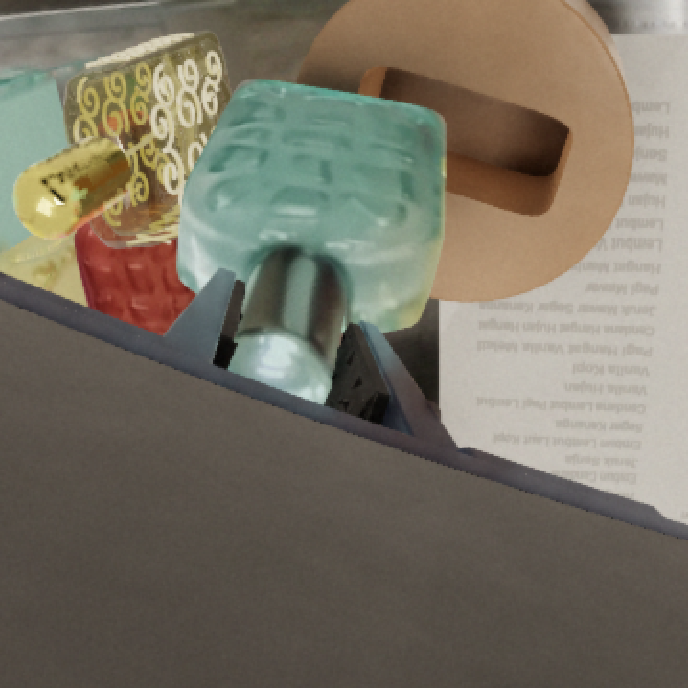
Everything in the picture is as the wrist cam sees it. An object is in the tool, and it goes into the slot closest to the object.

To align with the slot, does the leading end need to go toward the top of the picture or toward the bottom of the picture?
Down
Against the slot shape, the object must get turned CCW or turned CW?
CW
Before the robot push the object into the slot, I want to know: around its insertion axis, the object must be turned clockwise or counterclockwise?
Clockwise
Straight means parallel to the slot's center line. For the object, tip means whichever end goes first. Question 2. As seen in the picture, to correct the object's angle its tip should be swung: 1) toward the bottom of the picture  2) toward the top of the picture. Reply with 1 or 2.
1
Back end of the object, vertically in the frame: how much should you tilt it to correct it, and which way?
10°, up
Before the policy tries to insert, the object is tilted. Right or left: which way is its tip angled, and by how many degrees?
Left, 9 degrees
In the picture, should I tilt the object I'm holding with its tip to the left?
No
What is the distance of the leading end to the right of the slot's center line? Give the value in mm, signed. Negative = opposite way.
-33
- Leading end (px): (336, 133)
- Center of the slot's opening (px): (457, 141)
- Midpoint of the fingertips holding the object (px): (274, 360)
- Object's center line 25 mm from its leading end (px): (326, 174)
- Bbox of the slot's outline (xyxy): [341, 58, 579, 224]
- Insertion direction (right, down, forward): [0.33, -0.32, 0.89]
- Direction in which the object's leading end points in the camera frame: [0.17, -0.49, 0.86]
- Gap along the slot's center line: 10 mm
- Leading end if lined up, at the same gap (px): (452, 150)
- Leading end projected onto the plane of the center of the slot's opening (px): (345, 125)
